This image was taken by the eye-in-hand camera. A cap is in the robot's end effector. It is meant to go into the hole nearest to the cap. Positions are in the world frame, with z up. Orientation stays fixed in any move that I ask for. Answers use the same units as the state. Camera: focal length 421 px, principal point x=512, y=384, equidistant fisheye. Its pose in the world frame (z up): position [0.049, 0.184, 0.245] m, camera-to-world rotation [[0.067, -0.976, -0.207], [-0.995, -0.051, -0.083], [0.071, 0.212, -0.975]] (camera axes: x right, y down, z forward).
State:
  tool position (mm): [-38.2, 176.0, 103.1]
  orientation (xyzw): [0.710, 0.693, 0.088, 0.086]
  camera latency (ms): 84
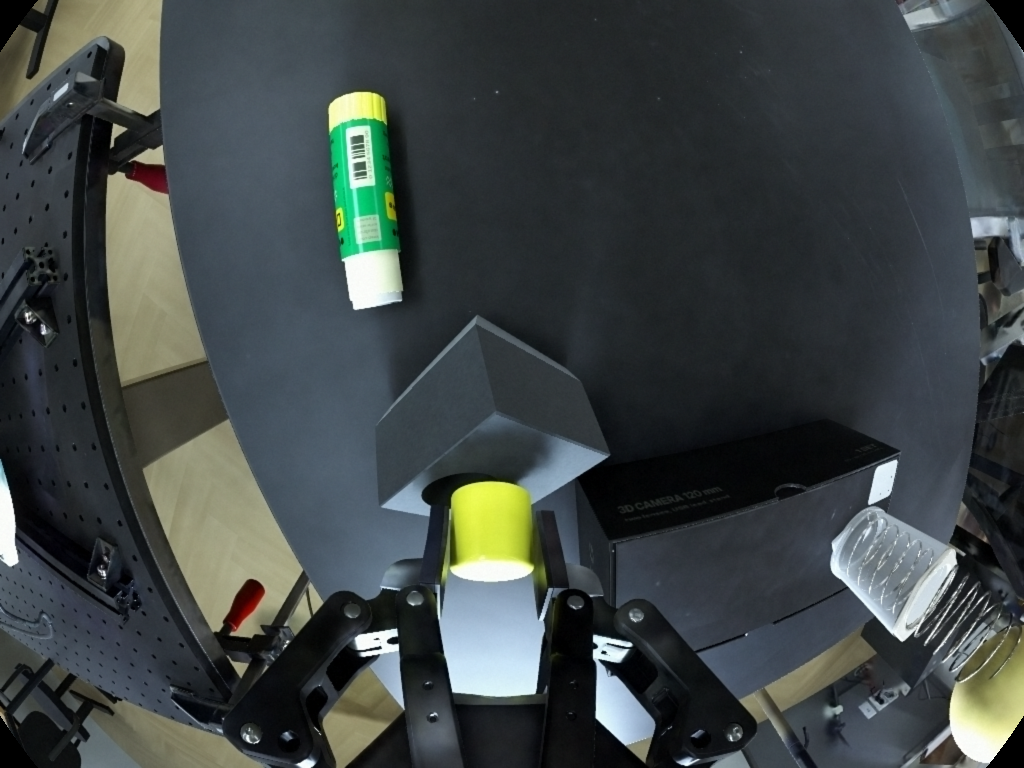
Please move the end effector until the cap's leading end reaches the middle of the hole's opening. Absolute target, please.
[-38.8, 187.9, 96.7]
